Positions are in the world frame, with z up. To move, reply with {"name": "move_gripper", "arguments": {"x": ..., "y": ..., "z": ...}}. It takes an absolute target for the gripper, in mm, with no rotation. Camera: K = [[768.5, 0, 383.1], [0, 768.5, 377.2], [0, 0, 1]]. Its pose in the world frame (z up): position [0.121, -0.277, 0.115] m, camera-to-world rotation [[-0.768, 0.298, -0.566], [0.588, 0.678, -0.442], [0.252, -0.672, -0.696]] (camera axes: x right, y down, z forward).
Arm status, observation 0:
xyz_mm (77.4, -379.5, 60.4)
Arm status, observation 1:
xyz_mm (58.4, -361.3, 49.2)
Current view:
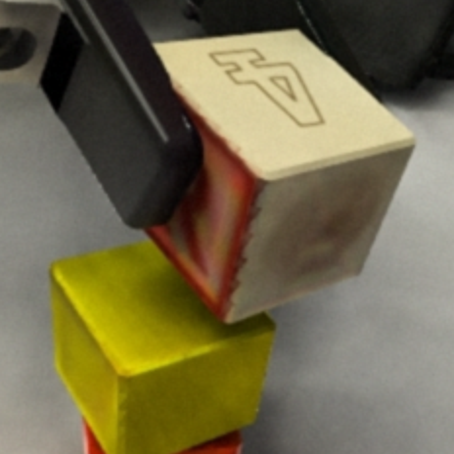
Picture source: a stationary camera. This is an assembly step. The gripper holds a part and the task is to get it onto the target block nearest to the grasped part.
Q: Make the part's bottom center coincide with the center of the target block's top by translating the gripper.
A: {"name": "move_gripper", "arguments": {"x": 68.6, "y": -368.3, "z": 35.0}}
